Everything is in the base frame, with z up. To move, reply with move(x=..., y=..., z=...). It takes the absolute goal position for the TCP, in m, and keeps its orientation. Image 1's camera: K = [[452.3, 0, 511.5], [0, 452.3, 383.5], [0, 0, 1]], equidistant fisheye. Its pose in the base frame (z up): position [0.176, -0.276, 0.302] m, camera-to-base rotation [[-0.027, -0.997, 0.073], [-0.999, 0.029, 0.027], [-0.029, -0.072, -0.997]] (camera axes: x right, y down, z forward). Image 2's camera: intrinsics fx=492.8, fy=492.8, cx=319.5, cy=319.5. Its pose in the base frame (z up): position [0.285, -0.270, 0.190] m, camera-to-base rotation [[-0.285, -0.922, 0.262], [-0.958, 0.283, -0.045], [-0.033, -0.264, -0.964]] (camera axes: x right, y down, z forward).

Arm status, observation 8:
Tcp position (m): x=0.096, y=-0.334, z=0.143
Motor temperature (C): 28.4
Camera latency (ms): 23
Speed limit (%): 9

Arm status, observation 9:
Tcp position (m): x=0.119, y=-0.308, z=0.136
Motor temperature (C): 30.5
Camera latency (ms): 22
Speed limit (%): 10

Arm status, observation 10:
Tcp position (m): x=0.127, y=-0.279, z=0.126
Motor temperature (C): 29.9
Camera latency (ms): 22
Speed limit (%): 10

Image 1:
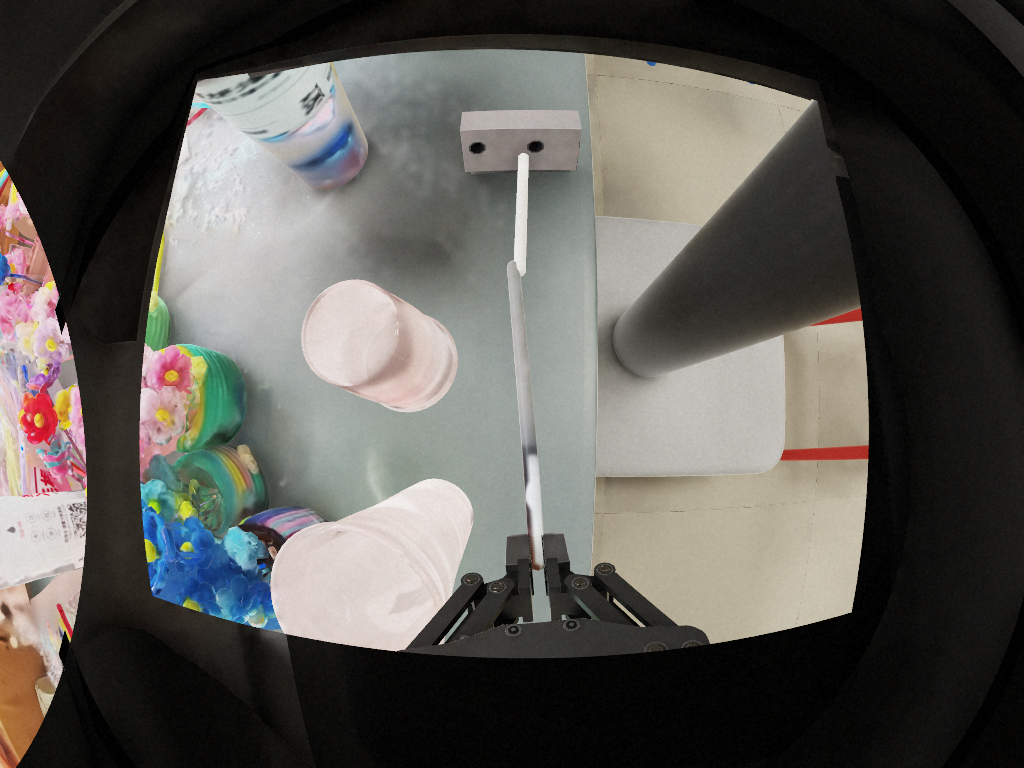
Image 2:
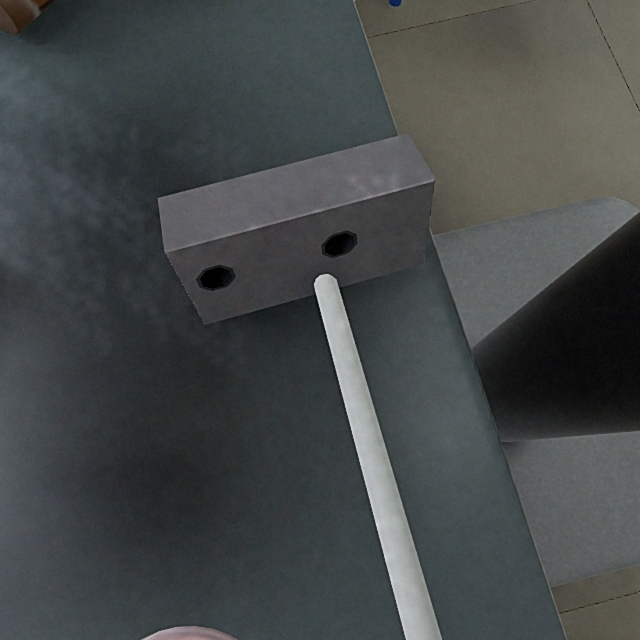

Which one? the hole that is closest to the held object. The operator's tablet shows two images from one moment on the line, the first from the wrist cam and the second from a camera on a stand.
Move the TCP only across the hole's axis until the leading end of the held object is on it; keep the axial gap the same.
move(x=0.126, y=-0.287, z=0.123)
